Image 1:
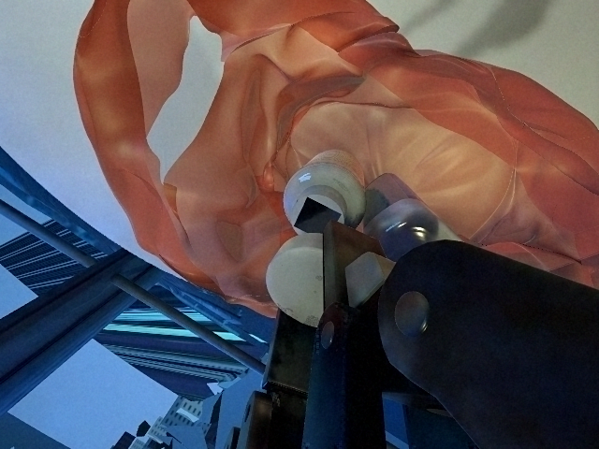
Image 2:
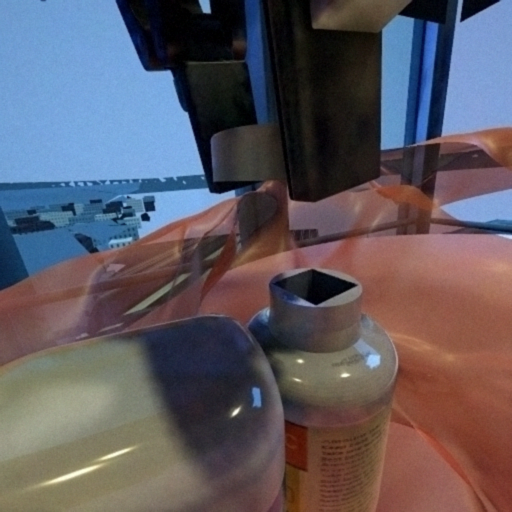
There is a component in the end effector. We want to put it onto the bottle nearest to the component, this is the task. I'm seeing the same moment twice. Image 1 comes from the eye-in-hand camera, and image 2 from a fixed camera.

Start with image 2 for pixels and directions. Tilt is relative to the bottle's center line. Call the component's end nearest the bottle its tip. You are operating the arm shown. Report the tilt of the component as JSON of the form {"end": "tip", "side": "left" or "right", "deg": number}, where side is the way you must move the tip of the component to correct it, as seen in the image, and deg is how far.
{"end": "tip", "side": "right", "deg": 2}

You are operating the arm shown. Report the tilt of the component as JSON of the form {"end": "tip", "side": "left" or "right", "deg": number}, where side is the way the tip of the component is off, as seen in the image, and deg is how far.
{"end": "tip", "side": "left", "deg": 2}

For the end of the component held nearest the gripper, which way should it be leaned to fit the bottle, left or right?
left

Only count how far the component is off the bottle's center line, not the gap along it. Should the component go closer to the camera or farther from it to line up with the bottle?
Farther

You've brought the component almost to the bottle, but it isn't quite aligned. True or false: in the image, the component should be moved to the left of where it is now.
False

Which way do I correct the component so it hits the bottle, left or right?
right
